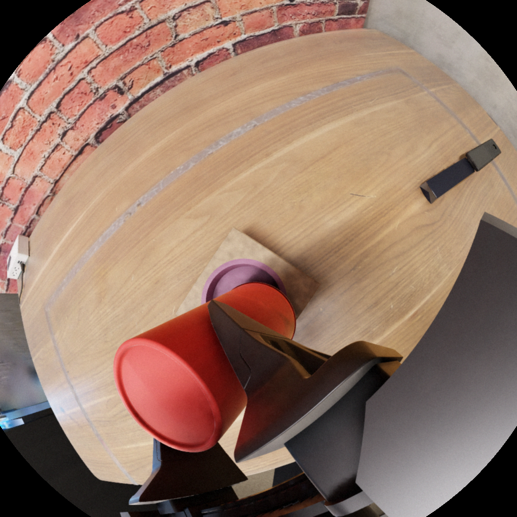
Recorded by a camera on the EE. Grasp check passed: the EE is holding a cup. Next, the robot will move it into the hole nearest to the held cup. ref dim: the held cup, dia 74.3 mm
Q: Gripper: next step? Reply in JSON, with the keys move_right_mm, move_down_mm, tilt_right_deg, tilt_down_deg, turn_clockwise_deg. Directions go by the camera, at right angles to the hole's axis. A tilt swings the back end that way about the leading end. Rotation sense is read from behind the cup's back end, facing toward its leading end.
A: {"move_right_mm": -16.3, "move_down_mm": -16.7, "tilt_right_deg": 6, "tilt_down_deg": -6, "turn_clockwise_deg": 0}
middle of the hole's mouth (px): (242, 302)
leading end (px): (256, 321)
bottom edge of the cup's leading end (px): (257, 357)
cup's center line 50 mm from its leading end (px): (237, 337)
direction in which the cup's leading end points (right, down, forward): [0.25, 0.05, 0.97]
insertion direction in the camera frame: [0.15, 0.16, 0.98]
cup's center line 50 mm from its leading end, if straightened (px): (244, 330)
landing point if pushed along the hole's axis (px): (258, 319)
